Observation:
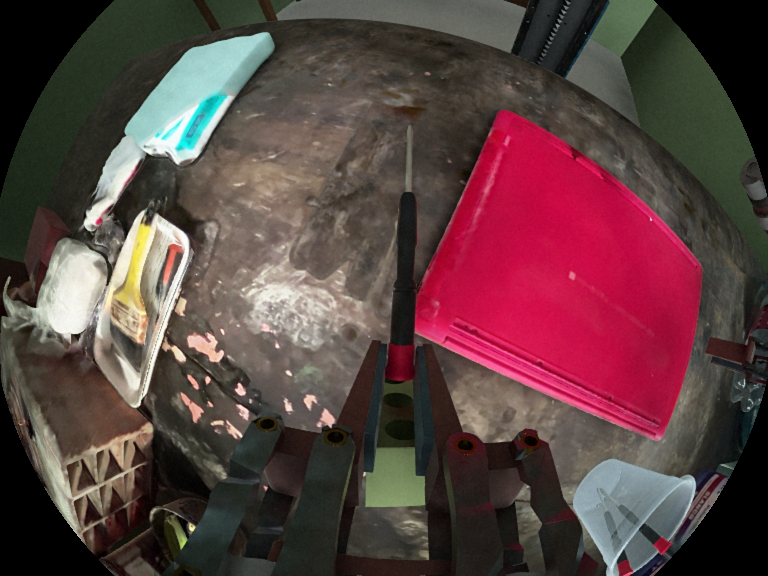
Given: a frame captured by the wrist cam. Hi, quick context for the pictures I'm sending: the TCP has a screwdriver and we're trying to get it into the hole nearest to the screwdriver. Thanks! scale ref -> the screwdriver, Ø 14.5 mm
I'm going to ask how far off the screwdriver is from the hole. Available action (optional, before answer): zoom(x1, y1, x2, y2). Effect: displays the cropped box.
zoom(280, 230, 520, 470)
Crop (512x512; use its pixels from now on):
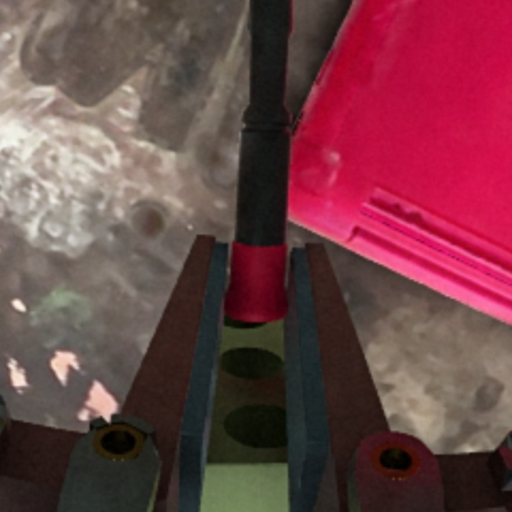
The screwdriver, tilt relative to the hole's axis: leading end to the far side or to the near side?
Near side
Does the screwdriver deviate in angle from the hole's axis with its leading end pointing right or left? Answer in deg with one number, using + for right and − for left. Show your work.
Leading end at (255, 312)
50 mm back along its center line: (268, 79)
If it were straight, that would be at (271, 78)
The difference has a component of 3.3 px left
At about 4.9 px/mm, that's 3.3 / 4.9 = 0.7 mm
Its back end leans asin(0.7 / 50) = 1° that way, so its leading end points right
Final answer: 1
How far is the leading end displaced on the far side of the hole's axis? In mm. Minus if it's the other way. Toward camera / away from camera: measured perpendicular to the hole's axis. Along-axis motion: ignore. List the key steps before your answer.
Leading end at (255, 312), hole at (250, 362)
Gap along the axis ≈ 17.2 mm
Pushed straight in, it lands at (250, 378)
Its miss has a component of 16.5 px to the near side
Scale that way ≈ 2.14 px/mm
Offset = 16.5 / 2.14 = 7.7 mm
Final answer: -7.7
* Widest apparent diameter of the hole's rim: 66 px
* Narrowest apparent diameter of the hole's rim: 32 px
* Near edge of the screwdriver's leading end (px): (254, 323)
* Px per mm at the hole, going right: 4.2
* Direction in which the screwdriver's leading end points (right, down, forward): [-0.05, 1.00, 0.00]
